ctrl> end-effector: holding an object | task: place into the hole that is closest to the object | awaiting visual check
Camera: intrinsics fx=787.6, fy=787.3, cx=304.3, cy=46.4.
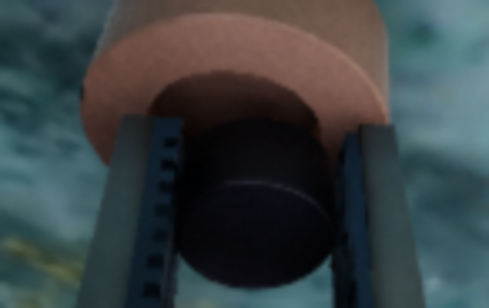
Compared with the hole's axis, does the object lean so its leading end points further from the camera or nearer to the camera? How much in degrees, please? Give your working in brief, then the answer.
If it were straight, the object would be seen about 52° from end-on
It's seen about 44° from end-on
Its back end leans 52 - 44 = 8° nearer to the camera, so its leading end points further from the camera
So: 8° further
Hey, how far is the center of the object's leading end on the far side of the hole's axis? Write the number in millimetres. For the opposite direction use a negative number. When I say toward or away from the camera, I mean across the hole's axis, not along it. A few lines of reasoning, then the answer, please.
Leading end at [257, 175], hole at [234, 134]
Gap along the axis ≈ 3.1 mm
Pushed straight in, it lands at [258, 160]
Its miss has a component of 22.4 px further from the camera
Scale that way ≈ 3.87 px/mm
Offset = 22.4 / 3.87 = 5.8 mm
So: 5.8
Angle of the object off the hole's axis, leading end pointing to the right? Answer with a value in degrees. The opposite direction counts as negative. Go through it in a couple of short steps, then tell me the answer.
Leading end at [257, 175]
10 mm back along its center line: [255, 220]
If it were straight, that would be at [250, 226]
The difference has a component of 4.6 px to the right
At about 6.38 px/mm, that's 4.6 / 6.38 = 0.7 mm
Its back end leans asin(0.7 / 10) = 4° that way, so its leading end points to the left
So: -4
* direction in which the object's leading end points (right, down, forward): [-0.03, -0.57, 0.82]
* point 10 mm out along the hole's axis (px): [225, 183]
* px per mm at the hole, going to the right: 6.1
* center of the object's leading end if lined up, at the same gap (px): [231, 149]
